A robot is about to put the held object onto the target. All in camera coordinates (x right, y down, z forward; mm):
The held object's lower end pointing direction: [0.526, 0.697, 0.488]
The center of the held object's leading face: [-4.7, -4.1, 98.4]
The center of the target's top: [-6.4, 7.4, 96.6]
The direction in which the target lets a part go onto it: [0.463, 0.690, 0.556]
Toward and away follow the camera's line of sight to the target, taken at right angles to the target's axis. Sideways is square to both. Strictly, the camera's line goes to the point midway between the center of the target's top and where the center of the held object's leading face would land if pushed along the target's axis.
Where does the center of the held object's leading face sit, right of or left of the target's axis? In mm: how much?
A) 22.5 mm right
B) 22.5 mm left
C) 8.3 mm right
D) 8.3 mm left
C

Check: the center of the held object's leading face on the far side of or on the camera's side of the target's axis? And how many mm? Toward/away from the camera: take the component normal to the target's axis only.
5.7 mm to the far side

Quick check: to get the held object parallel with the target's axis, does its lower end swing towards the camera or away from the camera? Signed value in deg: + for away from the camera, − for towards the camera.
+5

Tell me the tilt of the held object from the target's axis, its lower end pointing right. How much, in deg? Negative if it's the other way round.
+2
